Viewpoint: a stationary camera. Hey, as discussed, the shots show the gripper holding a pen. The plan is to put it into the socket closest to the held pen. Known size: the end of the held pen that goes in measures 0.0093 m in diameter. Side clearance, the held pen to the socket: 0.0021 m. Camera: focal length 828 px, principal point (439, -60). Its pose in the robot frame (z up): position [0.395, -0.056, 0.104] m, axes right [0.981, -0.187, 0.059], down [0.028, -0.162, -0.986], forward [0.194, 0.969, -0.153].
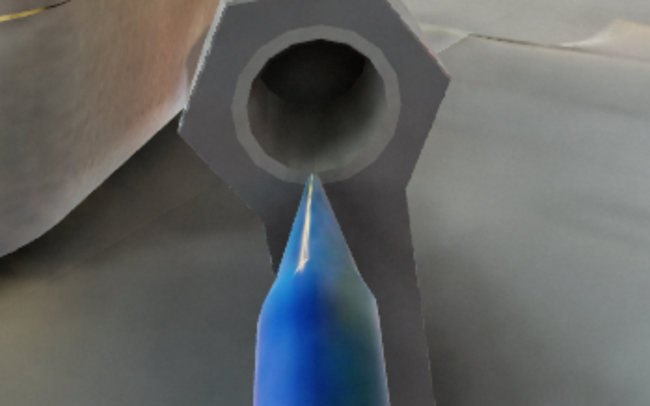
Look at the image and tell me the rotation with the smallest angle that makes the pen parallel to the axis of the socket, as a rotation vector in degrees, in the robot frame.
[-11, 0, 0]

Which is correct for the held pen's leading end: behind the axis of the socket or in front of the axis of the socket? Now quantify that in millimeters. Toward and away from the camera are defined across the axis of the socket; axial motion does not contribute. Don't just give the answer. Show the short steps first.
Leading end at (313, 179), socket at (318, 106)
Gap along the axis ≈ 1.2 mm
Pushed straight in, it lands at (312, 174)
Its miss has a component of 66.1 px away from the viewer
Scale that way ≈ 9.45 px/mm
Offset = 66.1 / 9.45 = 7.0 mm
=> behind, 7.0 mm

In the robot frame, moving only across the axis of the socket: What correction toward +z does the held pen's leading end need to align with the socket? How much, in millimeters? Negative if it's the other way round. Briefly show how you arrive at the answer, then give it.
Move to the right ≈ 1.2 mm, along [0.99, 0.00, 0.13]
Move away from the viewer ≈ -7.0 mm, along [0.13, 0.00, -0.99]
z: 1.2 × 0.13 + -7.0 × -0.99 = 7.1 mm
=> 7.1

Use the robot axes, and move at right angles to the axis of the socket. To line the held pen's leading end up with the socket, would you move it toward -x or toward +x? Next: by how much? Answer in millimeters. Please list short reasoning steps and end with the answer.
Move to the right ≈ 1.2 mm, along [0.99, 0.00, 0.13]
Move away from the viewer ≈ -7.0 mm, along [0.13, 0.00, -0.99]
x: 1.2 × 0.99 + -7.0 × 0.13 = 0.3 mm
=> +x, 0.3 mm

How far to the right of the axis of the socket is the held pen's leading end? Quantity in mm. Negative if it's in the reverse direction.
-1.2

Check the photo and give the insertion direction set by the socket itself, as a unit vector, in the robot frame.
[0.00, 1.00, 0.00]

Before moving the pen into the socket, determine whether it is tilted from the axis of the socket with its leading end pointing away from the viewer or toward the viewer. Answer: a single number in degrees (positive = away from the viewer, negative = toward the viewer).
-11

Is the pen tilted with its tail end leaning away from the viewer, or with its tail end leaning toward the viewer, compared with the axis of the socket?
away

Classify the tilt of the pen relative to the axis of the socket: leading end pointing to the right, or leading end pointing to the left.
right

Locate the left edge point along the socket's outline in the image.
(246, 116)

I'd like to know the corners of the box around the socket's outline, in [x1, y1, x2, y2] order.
[246, 38, 387, 172]

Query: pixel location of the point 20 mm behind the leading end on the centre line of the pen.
(321, 340)

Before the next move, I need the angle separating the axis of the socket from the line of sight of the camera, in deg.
21 degrees

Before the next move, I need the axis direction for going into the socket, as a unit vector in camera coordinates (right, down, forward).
[-0.19, -0.16, 0.97]

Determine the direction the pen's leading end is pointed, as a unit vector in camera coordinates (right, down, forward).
[-0.17, -0.35, 0.92]
